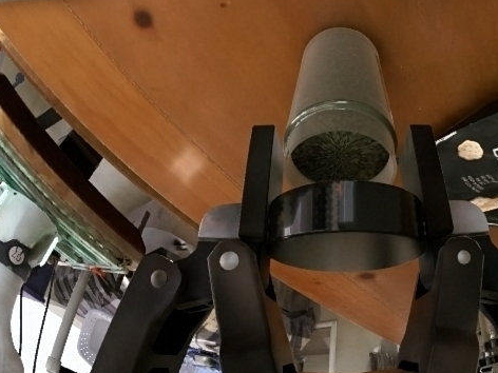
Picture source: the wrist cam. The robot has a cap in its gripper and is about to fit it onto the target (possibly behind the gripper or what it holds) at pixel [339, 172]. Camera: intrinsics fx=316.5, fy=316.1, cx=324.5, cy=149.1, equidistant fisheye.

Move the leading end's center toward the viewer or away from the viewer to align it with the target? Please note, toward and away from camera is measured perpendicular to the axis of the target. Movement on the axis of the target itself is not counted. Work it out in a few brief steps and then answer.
Leading end at (345, 215), target at (339, 172)
Gap along the axis ≈ 22.5 mm
Pushed straight on, it lands at (345, 161)
Its miss has a component of 11.0 px toward the viewer
Scale that way ≈ 2.05 px/mm
Offset = 11.0 / 2.05 = 5.4 mm
=> Away
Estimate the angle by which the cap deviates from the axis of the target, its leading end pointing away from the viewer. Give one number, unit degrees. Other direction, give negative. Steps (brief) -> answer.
If it were straight, the cap would be seen about 54° from end-on
It's seen about 68° from end-on
Its tail end leans 68 - 54 = 14° away from the viewer, so its leading end points toward the viewer
=> -14
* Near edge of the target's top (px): (339, 127)
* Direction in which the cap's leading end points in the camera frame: [0.02, -0.83, 0.56]
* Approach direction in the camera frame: [0.04, -0.67, 0.75]
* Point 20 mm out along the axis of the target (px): (339, 219)
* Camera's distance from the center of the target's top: 11.1 cm
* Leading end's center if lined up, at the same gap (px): (339, 226)
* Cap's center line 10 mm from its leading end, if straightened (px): (345, 245)
